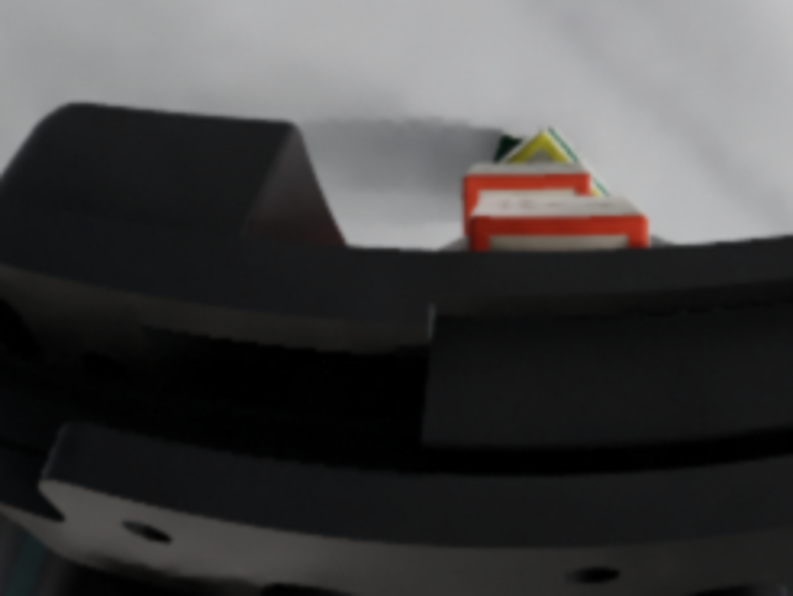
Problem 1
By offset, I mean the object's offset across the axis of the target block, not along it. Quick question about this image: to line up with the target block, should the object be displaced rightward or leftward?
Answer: It should be displaced leftward.

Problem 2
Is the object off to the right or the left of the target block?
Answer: It's off to the right.

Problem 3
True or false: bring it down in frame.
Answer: False

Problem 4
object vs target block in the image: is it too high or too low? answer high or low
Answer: low

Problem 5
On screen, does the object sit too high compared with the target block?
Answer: No
